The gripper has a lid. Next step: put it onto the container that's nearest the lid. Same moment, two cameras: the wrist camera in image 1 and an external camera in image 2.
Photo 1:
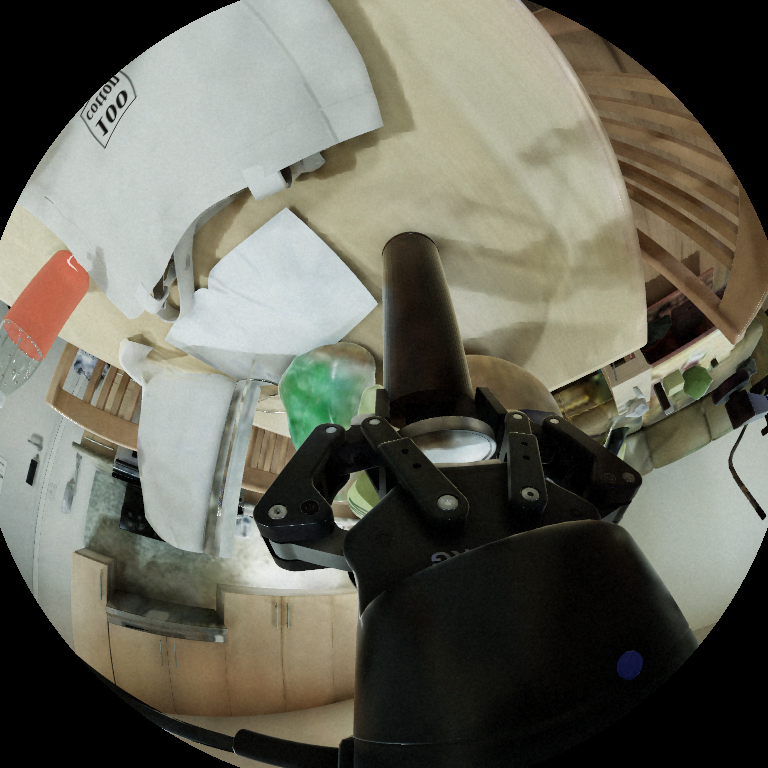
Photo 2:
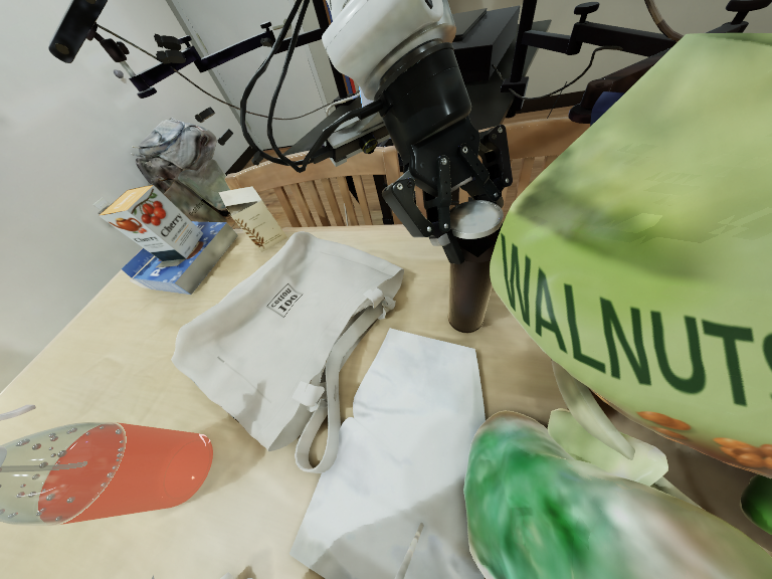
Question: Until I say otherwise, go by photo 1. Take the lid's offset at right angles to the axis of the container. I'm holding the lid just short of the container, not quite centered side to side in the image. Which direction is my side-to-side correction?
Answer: Leftward.
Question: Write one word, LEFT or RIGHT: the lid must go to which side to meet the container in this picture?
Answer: LEFT
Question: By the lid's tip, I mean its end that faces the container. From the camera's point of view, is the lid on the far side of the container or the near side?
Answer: The near side
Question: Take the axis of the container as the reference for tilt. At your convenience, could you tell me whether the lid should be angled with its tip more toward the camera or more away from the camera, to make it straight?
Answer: Toward
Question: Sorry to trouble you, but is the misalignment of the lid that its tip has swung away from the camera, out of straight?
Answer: Yes
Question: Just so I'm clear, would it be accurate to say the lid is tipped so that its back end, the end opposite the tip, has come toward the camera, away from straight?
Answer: Yes
